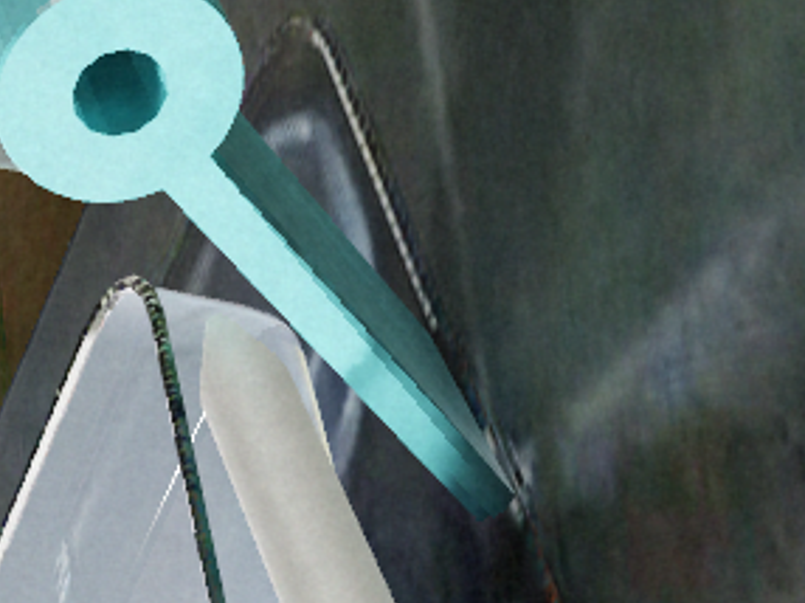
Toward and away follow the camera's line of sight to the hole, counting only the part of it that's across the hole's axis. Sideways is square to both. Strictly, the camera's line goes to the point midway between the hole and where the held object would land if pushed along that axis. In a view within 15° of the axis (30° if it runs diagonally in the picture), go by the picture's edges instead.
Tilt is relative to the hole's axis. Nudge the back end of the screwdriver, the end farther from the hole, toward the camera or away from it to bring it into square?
Away from it
